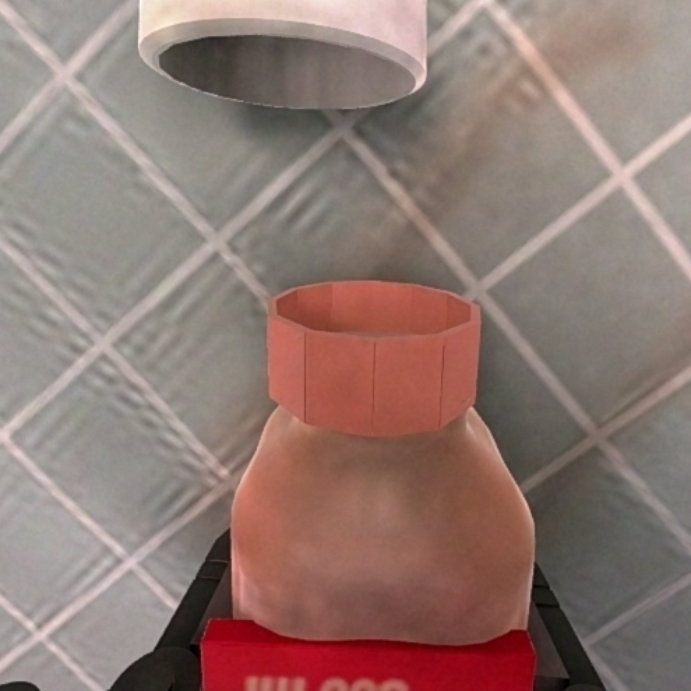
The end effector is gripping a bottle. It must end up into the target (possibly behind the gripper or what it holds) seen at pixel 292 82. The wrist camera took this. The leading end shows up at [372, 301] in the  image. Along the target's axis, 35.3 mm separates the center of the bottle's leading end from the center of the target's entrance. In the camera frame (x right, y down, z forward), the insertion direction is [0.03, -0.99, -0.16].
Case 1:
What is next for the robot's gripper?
Shift the bottle 14 mm left and 2 mm away from the camera. Then slide it straight in.
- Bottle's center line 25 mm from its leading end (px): [368, 435]
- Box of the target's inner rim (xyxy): [158, 33, 409, 108]
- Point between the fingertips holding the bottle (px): [372, 562]
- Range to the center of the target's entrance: 6.7 cm
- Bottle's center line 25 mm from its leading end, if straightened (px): [367, 434]
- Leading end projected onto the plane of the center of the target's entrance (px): [381, 84]
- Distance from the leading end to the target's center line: 14 mm
